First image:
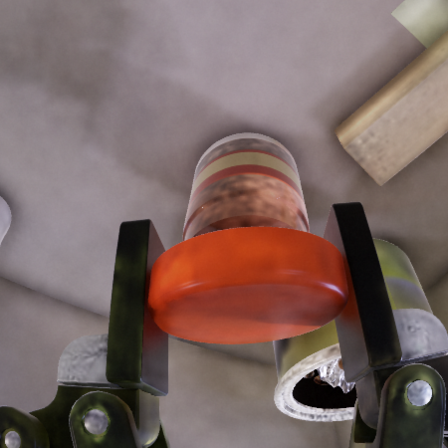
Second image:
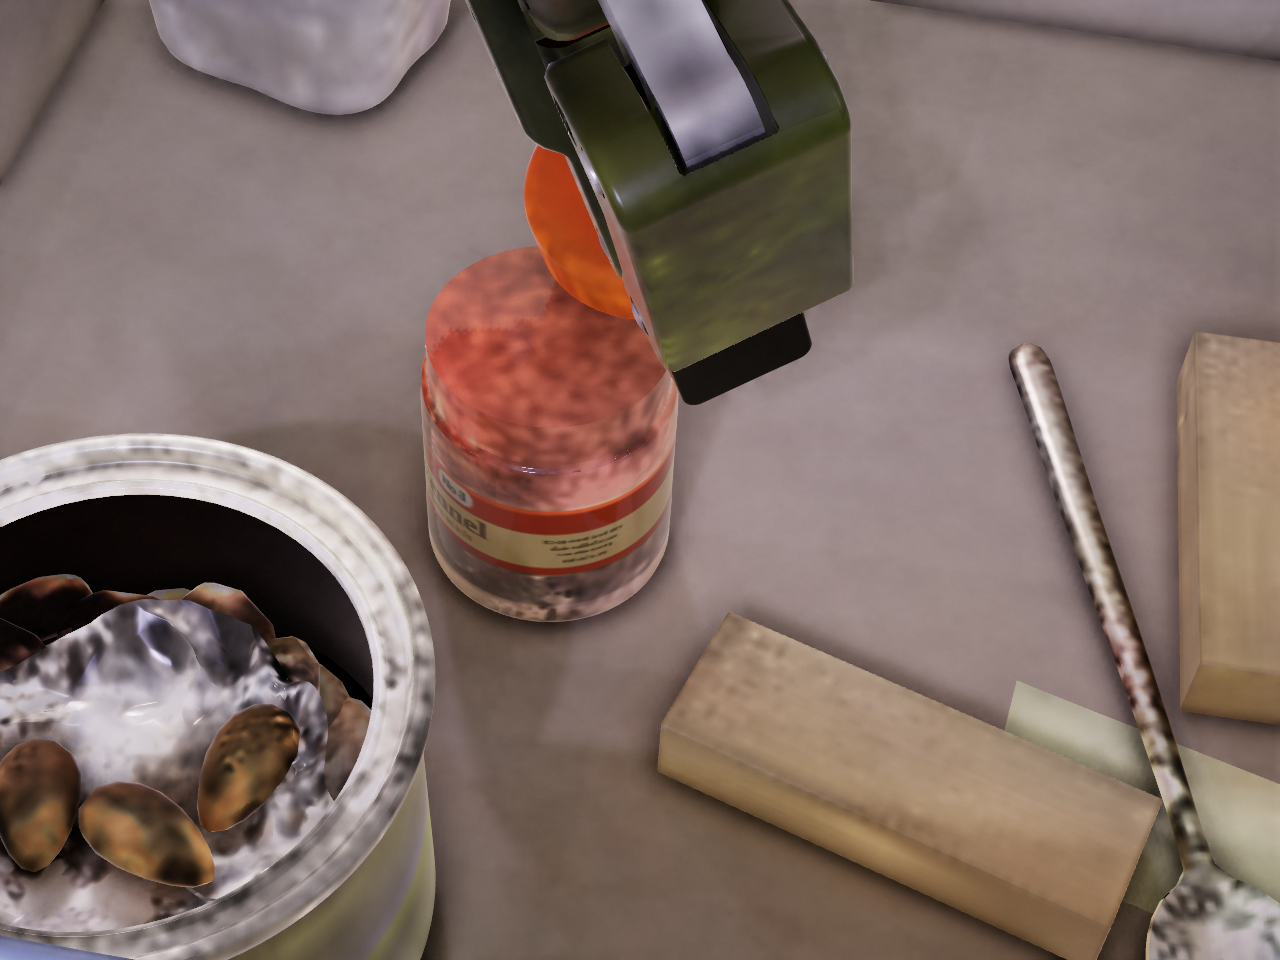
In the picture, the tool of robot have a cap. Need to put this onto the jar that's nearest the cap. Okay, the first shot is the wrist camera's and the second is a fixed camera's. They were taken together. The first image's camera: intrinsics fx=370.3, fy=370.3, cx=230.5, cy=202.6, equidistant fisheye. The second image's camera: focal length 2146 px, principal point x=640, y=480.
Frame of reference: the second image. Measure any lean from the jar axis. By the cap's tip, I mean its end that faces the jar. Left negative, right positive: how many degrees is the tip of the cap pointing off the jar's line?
15°
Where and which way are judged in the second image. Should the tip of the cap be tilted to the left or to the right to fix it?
The tip should be tilted to the left.
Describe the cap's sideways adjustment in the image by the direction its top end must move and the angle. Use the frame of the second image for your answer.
Right, 15°
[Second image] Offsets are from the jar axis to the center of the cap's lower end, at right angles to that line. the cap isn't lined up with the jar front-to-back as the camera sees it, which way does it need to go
forward, toward the camera
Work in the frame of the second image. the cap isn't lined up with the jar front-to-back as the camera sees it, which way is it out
back, away from the camera
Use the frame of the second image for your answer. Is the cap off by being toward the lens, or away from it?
Away from the lens, 7 mm.
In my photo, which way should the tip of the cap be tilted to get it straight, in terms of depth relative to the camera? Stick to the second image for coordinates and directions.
Toward the camera
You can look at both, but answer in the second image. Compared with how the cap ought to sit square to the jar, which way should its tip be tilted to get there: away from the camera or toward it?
Toward it
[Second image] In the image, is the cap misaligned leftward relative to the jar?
No
